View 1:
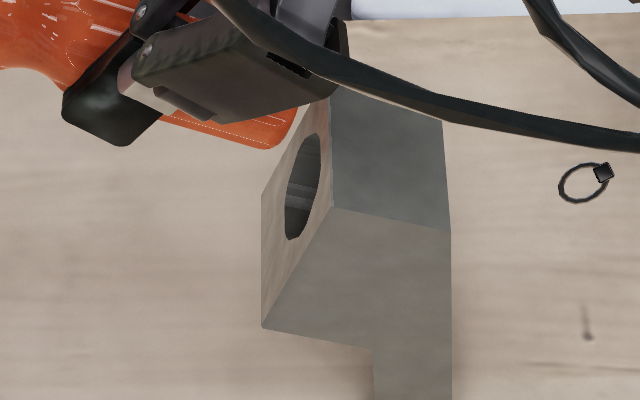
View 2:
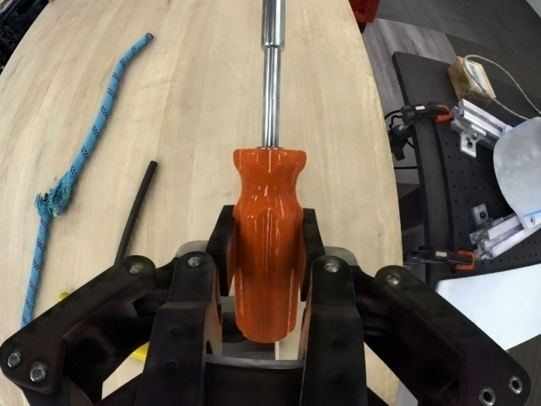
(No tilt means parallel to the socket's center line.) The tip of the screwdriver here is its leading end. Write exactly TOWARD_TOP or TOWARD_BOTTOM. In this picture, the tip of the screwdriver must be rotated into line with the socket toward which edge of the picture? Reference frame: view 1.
TOWARD_TOP

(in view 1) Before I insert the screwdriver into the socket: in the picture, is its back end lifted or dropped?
Lifted

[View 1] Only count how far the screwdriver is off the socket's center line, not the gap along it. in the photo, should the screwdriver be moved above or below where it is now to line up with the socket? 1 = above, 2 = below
2

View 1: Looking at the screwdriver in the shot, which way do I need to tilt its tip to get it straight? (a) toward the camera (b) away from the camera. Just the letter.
b

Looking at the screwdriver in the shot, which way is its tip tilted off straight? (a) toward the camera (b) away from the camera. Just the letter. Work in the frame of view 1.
a

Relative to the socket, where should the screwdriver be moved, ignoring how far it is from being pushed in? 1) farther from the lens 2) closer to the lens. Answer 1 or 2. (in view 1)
2

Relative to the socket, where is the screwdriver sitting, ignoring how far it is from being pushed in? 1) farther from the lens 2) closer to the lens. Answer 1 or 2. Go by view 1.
1
